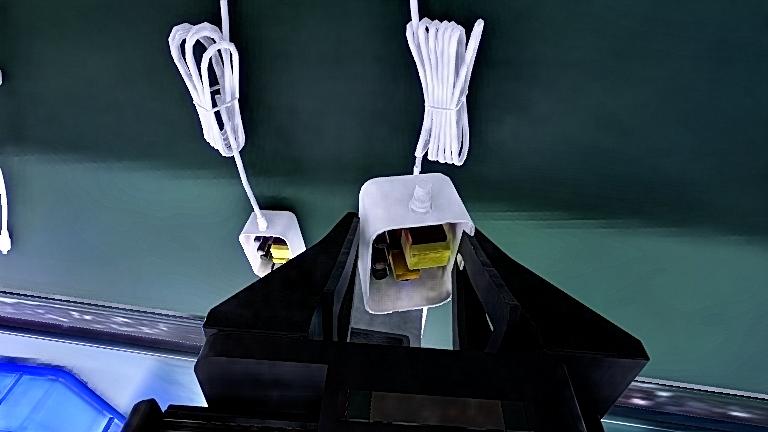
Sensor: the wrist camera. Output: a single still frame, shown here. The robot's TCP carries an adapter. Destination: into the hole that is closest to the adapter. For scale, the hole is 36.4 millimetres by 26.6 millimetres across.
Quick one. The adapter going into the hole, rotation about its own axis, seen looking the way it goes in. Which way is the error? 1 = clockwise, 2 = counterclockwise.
2
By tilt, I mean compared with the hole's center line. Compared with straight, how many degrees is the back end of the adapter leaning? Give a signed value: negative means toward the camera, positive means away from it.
-1.9°
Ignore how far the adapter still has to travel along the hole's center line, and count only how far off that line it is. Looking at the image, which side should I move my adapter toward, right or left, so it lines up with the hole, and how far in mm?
Left, 10.6 mm
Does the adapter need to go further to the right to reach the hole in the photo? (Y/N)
N
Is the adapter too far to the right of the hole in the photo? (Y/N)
Y
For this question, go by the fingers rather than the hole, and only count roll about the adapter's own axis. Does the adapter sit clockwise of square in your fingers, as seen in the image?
No
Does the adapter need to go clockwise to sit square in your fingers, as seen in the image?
Yes
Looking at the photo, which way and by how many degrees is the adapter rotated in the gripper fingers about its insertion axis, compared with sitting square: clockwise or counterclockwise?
counterclockwise, 14.1°
